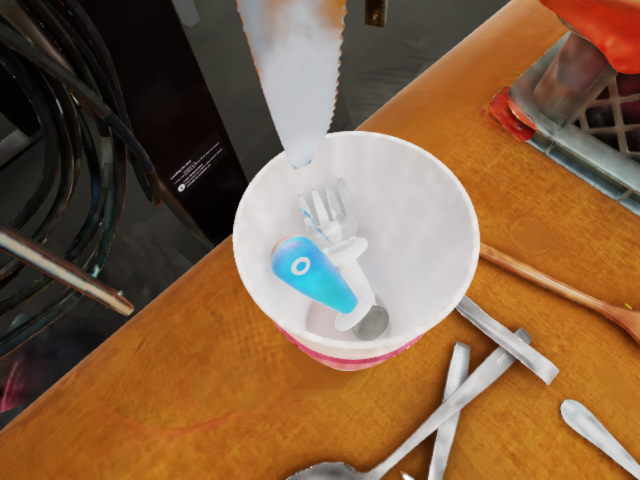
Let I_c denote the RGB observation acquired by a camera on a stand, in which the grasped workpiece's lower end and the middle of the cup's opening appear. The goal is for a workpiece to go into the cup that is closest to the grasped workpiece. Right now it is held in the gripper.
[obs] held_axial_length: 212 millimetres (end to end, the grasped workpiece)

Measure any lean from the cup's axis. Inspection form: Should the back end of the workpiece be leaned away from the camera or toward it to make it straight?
The back end should be leaned 17° away from the camera.
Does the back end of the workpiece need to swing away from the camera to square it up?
Yes
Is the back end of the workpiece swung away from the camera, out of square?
No
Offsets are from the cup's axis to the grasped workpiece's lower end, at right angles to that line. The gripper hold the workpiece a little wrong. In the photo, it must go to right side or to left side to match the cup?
Right side
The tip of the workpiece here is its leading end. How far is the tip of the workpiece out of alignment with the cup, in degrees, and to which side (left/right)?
2 degrees, left
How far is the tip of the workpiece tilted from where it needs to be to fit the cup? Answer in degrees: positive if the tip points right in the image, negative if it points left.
-2°
